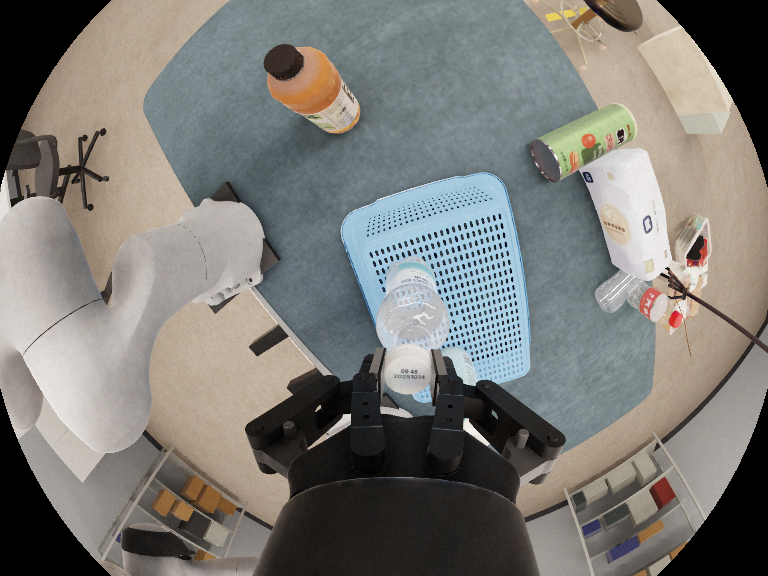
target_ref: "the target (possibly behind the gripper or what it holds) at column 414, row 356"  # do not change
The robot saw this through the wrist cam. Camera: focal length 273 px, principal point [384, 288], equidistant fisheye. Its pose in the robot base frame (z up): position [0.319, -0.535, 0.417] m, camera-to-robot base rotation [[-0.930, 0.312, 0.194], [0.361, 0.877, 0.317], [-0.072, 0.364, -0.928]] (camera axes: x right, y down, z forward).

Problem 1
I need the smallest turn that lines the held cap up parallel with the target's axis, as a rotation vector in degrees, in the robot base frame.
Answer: [-3, 0, 0]
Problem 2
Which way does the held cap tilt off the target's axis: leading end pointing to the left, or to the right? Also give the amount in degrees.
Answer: 0°
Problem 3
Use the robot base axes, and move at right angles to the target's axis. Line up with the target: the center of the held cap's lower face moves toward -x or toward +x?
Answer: -x
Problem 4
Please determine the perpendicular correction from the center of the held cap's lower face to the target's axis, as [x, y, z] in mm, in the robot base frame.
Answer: [-3.9, 1.7, 0.0]
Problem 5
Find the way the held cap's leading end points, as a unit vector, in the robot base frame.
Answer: [0.01, 0.05, -1.00]
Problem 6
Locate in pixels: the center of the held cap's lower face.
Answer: [407, 363]
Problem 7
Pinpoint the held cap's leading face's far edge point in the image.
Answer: [408, 381]
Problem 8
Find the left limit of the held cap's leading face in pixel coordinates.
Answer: [384, 364]
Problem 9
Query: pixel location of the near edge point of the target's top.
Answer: [413, 340]
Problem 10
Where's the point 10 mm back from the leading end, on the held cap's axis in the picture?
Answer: [407, 372]
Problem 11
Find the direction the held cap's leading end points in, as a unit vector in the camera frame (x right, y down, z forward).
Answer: [0.08, -0.32, 0.94]
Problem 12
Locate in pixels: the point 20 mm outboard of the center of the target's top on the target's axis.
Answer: [414, 375]
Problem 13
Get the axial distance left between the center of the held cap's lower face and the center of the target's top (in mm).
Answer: 8.7
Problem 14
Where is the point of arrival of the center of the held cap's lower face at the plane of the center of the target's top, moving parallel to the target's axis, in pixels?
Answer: [407, 356]
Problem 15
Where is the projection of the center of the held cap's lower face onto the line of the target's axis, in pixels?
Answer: [414, 364]
